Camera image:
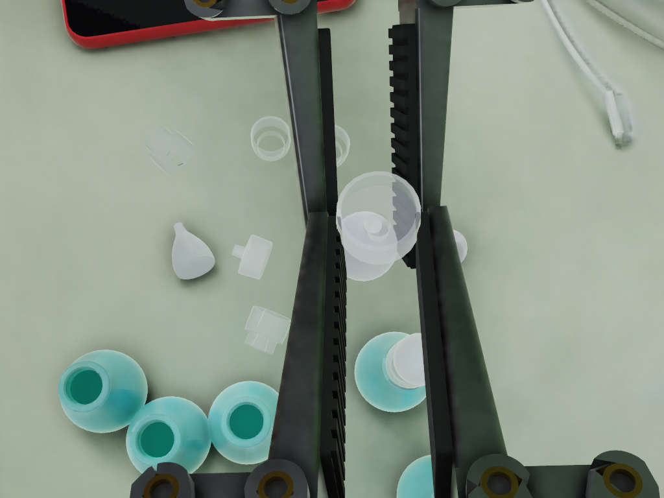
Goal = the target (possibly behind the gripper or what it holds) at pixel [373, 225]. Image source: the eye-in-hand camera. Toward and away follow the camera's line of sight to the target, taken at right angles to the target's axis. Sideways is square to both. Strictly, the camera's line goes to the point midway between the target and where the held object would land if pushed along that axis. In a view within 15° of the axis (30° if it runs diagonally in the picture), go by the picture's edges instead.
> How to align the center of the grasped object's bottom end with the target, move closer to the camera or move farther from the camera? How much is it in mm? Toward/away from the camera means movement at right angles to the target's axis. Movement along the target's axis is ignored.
farther, 3.6 mm

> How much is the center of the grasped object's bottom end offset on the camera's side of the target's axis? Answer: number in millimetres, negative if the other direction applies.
3.6

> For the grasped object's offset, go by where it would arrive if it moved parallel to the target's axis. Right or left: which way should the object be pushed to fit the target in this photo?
It should be pushed to the left.
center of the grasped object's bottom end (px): (378, 231)
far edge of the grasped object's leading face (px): (382, 222)
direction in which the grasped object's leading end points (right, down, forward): [0.05, 0.26, 0.96]
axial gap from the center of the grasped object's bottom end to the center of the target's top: 8.2 mm
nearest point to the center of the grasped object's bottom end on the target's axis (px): (377, 216)
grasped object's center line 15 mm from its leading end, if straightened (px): (386, 214)
